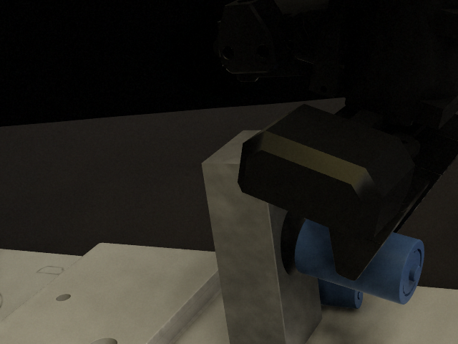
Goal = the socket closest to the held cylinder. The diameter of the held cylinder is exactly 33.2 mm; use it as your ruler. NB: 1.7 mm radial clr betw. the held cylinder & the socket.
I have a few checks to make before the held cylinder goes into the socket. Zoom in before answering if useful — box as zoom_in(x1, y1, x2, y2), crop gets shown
zoom_in(218, 104, 458, 344)
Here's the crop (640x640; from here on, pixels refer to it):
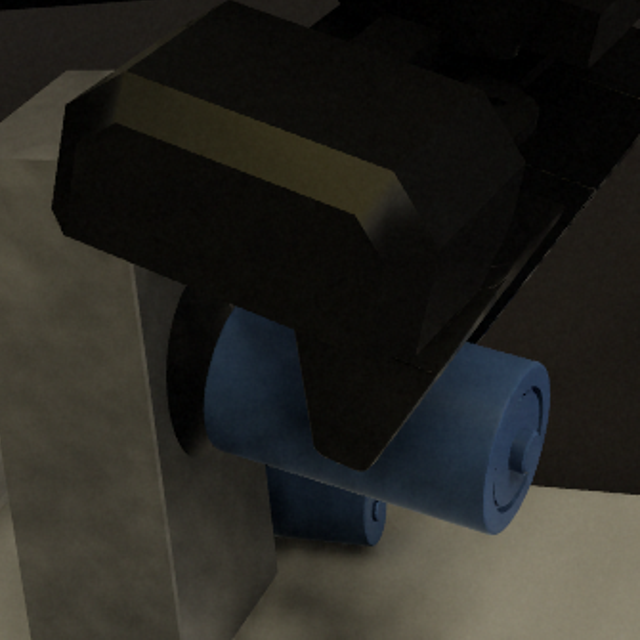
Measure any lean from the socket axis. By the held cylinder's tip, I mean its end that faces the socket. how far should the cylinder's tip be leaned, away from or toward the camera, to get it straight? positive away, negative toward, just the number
-1.5°
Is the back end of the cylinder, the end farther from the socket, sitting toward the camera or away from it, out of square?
Toward the camera
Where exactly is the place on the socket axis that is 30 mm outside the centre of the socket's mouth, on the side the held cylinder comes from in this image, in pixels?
[347, 373]
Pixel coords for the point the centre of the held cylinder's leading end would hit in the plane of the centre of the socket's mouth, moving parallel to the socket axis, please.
[203, 365]
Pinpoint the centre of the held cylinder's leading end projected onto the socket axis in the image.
[238, 367]
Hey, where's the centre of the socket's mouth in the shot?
[202, 365]
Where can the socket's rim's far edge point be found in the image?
[235, 367]
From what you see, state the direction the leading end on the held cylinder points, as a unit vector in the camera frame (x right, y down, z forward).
[-0.85, -0.23, 0.46]
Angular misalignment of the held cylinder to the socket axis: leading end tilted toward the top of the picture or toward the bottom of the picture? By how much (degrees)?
Up, 12.4°
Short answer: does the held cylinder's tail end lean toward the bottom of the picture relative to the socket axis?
Yes
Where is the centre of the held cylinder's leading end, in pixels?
[239, 367]
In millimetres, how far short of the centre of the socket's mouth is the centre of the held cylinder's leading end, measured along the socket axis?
7.6 mm
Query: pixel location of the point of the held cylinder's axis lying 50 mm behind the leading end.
[478, 438]
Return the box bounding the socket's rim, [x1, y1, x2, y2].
[166, 272, 235, 459]
